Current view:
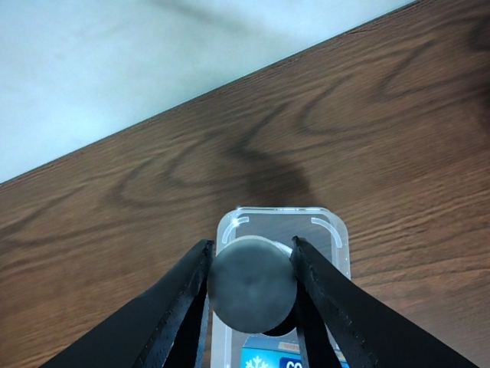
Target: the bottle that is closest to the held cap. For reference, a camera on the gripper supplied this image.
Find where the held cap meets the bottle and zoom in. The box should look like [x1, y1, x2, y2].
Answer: [100, 128, 340, 368]
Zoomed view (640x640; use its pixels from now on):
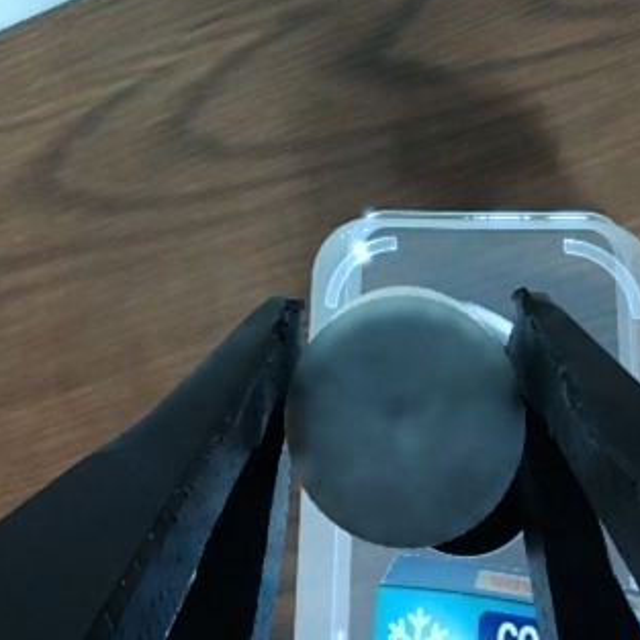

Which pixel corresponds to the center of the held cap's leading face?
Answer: [404, 392]

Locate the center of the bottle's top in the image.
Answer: [458, 469]

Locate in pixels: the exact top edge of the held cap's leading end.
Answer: [403, 286]

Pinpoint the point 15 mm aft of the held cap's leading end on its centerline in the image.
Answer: [404, 420]

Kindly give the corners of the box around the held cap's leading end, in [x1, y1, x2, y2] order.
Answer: [300, 286, 509, 505]

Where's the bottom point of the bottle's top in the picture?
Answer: [460, 561]

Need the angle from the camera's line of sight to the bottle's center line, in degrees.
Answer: 16 degrees

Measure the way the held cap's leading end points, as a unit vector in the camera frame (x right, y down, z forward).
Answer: [0.03, 0.15, 0.99]

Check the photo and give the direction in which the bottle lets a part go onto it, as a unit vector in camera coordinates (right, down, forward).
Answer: [0.17, 0.19, 0.97]

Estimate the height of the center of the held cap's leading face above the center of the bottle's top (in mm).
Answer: 7.0 mm

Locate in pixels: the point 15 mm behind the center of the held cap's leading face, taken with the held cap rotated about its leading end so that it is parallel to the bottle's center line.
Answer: [386, 415]

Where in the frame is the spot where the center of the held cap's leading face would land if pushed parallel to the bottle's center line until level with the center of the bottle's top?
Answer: [411, 384]

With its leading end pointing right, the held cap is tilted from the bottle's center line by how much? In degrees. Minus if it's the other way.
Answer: -8

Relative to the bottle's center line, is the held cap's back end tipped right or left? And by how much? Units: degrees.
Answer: right, 8 degrees

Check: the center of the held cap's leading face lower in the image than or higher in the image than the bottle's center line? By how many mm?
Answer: higher, 11.9 mm

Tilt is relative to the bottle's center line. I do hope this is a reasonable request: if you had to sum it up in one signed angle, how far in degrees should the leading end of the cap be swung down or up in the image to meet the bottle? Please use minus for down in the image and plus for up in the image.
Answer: -2°

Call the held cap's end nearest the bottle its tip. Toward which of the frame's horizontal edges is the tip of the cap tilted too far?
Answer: Toward the top edge

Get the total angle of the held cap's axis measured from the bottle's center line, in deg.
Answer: 8 degrees
